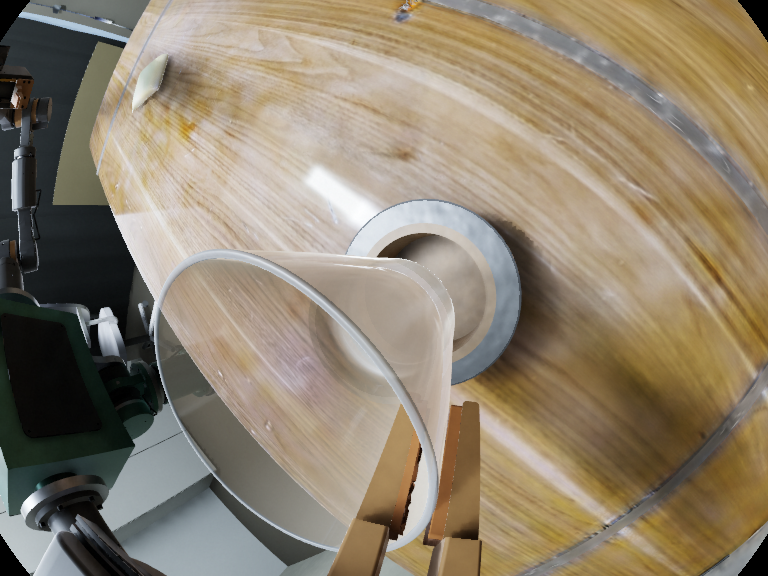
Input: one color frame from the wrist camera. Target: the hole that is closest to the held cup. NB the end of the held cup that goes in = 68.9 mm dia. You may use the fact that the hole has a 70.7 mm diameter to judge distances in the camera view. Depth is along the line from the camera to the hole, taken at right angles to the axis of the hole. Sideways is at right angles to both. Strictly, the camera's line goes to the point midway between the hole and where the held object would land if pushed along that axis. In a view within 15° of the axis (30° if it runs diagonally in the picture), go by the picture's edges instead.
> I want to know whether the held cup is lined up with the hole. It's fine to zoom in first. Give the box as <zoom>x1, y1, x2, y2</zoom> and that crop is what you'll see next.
<zoom>210, 110, 600, 500</zoom>
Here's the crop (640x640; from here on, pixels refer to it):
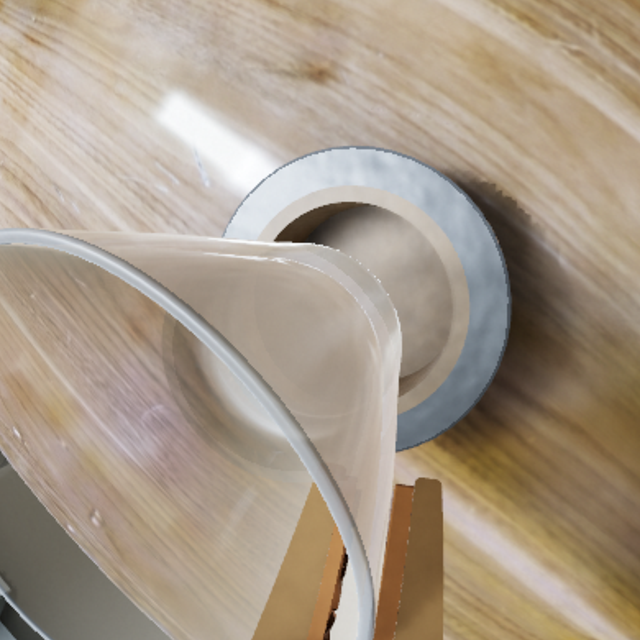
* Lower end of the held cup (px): (309, 335)
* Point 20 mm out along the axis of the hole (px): (329, 316)
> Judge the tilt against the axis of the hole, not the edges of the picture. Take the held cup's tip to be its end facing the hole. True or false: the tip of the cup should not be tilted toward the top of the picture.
True
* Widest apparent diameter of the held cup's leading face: 184 px
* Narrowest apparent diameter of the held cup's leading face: 164 px
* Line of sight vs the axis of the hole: 18.6 degrees
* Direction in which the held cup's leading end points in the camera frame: [0.38, -0.22, 0.90]
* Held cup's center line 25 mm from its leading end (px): (278, 362)
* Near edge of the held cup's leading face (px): (389, 294)
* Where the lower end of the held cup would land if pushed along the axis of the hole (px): (326, 327)
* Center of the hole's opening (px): (347, 307)
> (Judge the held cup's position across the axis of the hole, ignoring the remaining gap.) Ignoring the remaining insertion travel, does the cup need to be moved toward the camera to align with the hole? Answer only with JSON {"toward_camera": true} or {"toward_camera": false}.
{"toward_camera": true}
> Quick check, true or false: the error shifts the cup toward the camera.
False
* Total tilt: 6.2 degrees
